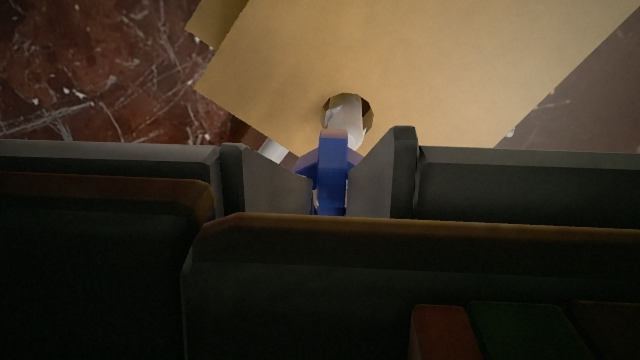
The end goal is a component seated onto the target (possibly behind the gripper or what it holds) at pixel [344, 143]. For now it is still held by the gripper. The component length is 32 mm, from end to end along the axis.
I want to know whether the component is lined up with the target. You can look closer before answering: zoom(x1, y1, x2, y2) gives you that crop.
zoom(260, 90, 430, 260)
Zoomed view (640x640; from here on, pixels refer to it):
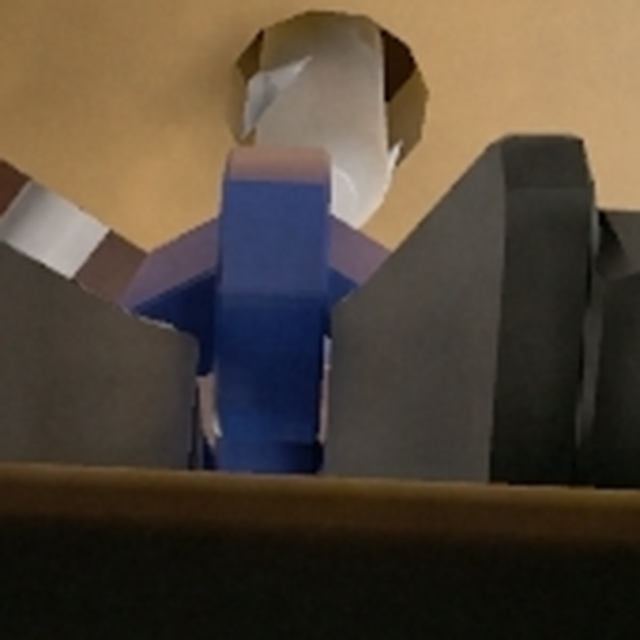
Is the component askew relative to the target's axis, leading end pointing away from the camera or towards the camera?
Away
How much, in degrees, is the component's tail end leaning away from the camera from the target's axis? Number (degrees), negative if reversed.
-13
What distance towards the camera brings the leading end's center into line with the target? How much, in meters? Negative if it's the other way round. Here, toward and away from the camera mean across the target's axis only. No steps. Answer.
0.0040
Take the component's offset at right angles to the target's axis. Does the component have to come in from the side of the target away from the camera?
Yes
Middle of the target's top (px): (319, 199)
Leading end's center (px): (274, 373)
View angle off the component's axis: 19°
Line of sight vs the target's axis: 28°
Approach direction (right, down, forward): [0.04, -0.52, 0.85]
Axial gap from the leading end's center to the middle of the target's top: 0.0154 m
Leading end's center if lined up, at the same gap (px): (318, 318)
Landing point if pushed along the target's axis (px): (280, 251)
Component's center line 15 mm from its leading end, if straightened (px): (268, 520)
